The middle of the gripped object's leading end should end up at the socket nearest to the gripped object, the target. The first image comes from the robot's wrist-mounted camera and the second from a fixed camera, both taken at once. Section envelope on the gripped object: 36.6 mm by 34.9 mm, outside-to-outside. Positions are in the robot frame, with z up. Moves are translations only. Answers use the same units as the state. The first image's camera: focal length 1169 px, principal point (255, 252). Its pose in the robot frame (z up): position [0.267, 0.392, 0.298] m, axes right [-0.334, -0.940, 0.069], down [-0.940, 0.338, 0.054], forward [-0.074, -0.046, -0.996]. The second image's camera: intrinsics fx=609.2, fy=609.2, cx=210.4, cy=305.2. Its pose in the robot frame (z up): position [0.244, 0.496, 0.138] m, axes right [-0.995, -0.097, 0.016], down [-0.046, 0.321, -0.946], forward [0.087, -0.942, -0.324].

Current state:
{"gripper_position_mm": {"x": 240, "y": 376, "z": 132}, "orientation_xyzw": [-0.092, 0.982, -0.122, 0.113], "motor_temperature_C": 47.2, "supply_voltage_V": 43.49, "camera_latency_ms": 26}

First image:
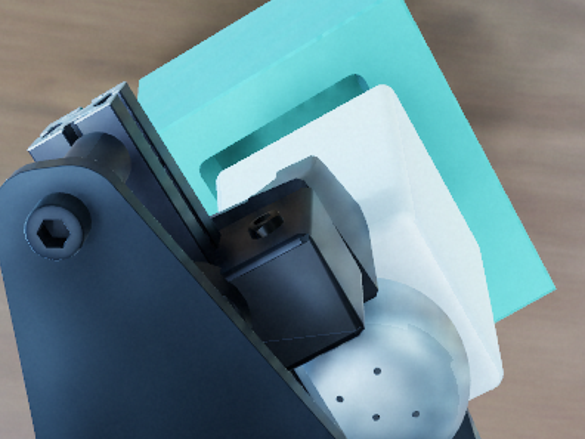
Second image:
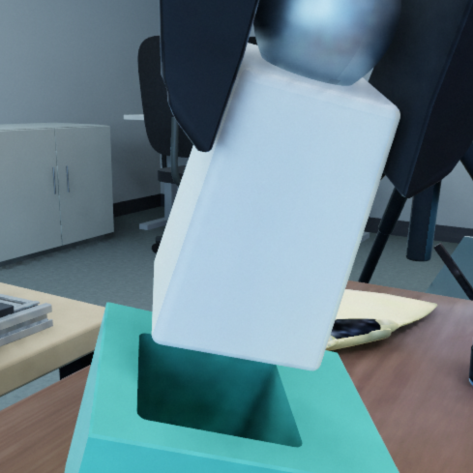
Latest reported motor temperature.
47.2 C
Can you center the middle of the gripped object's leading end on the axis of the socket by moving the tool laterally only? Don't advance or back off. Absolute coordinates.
{"x": 238, "y": 379, "z": 131}
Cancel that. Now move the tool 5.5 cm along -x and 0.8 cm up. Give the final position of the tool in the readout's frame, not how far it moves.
{"x": 185, "y": 376, "z": 140}
